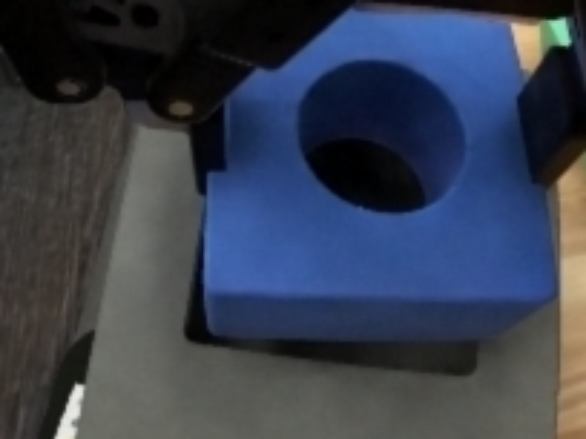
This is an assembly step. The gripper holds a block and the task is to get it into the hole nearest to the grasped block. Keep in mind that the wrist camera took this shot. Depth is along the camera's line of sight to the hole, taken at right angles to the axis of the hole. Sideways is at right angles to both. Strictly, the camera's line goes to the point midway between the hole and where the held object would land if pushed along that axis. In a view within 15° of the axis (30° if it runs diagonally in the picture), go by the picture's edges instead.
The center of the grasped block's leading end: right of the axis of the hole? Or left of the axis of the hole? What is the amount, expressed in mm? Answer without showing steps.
0 mm
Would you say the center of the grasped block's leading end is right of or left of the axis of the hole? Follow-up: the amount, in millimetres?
0 mm
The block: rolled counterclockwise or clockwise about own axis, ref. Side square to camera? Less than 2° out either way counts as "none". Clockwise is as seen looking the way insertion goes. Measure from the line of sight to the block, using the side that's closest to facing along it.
counterclockwise
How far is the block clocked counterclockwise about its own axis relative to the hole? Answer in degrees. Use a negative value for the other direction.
6
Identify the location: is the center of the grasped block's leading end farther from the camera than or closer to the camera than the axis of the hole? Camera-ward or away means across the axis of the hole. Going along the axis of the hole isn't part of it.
farther
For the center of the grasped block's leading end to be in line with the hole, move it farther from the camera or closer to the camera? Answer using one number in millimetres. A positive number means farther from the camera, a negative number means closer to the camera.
-5
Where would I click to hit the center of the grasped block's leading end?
(354, 202)
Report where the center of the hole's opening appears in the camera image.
(346, 220)
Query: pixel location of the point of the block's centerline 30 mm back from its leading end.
(375, 149)
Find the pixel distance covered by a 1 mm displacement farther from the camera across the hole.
3.4
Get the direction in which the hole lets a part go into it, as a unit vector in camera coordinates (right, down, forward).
[0.03, 0.36, 0.93]
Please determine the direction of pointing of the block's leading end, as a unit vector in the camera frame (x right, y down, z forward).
[0.03, 0.39, 0.92]
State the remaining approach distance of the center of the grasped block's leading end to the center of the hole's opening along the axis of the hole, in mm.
2 mm
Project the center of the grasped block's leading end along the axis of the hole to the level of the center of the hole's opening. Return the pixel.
(353, 205)
